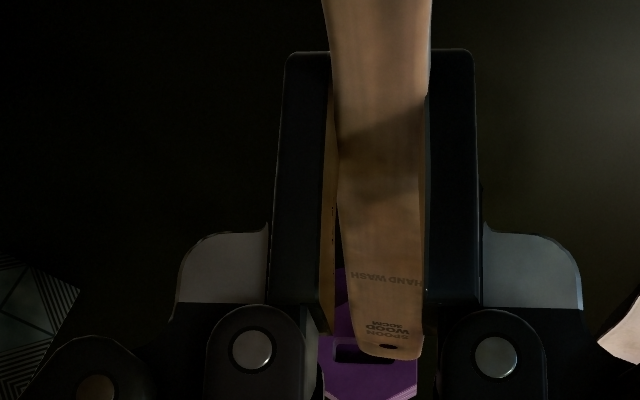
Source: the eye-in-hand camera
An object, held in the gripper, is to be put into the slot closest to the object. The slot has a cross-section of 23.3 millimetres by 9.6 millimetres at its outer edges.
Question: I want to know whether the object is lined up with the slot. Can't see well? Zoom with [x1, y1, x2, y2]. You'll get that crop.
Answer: [290, 210, 480, 400]
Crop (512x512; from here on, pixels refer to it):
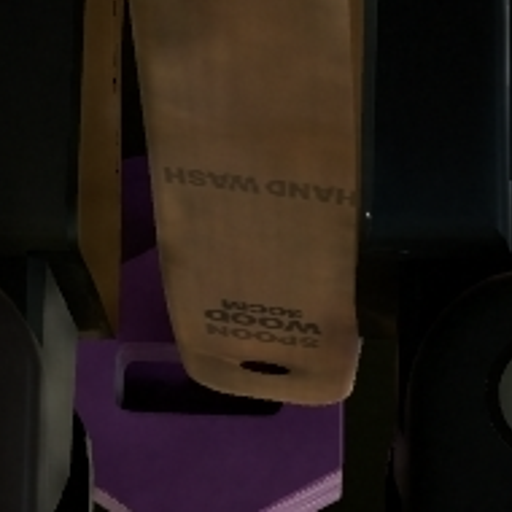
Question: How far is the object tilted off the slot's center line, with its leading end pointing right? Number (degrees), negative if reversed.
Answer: -1
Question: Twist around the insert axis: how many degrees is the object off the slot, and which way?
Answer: 6°, clockwise
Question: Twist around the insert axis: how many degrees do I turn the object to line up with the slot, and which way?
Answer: 6°, counterclockwise
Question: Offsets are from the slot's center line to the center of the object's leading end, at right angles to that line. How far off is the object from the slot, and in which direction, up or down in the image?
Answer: 2 mm down
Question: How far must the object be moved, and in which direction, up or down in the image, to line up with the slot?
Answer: 2 mm up
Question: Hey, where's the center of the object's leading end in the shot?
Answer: [271, 373]
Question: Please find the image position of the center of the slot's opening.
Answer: [198, 379]
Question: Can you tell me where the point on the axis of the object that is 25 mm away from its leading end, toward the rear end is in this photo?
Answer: [268, 329]
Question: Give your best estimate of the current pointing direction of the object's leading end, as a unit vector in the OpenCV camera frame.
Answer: [0.10, 0.39, 0.91]
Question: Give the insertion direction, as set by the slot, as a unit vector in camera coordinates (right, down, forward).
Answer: [0.11, 0.39, 0.92]
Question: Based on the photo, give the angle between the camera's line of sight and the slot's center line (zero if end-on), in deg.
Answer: 12
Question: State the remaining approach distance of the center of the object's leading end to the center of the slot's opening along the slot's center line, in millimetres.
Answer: Hard to tell from nearly end-on: about 3 to 31 mm. A side view would help.
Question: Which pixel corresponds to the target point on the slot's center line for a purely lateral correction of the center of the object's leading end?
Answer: [192, 356]
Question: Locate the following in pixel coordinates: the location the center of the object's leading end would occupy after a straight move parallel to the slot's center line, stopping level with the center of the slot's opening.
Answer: [273, 395]
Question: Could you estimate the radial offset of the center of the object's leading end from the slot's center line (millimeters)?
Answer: 11
